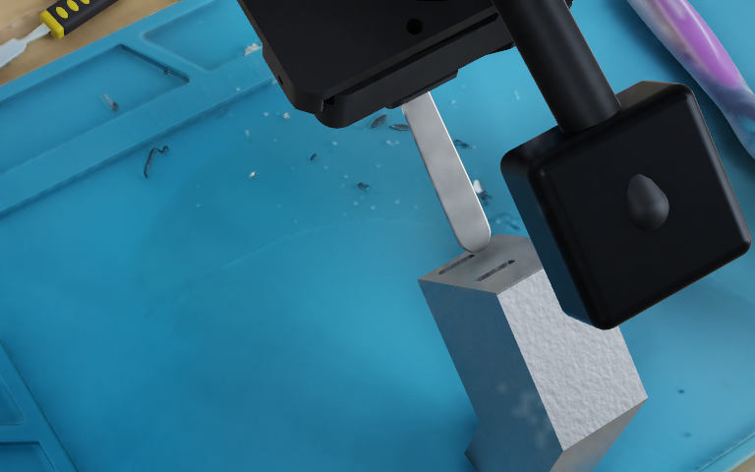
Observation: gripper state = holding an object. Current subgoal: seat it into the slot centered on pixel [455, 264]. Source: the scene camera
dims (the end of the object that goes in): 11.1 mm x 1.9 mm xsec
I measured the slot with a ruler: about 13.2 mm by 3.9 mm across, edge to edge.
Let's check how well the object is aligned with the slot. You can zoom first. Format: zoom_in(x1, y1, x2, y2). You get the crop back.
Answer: zoom_in(400, 110, 590, 300)
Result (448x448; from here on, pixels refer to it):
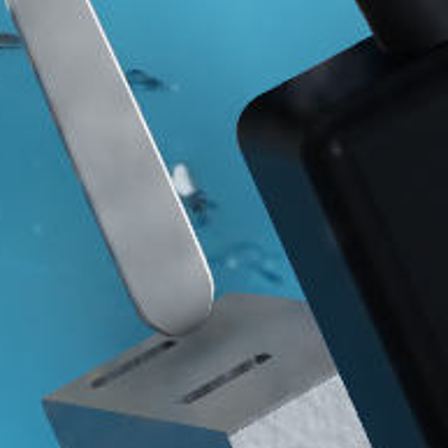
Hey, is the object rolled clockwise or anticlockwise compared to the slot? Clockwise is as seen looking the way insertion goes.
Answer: clockwise
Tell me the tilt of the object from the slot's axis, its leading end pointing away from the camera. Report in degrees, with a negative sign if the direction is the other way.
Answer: +4
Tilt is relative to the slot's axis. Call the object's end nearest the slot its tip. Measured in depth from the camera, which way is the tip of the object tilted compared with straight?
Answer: Away from the camera
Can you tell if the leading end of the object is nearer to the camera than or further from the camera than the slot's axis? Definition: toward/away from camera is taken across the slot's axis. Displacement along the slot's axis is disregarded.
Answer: nearer
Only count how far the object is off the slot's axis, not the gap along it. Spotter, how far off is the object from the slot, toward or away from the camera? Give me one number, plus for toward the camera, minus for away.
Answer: +5 mm
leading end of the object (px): [190, 331]
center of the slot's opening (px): [131, 364]
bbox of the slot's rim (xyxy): [86, 340, 176, 388]
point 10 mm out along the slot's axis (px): [101, 294]
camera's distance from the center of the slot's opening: 51.4 cm
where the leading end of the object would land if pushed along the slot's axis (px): [197, 347]
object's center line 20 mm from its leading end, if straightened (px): [129, 188]
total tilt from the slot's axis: 4°
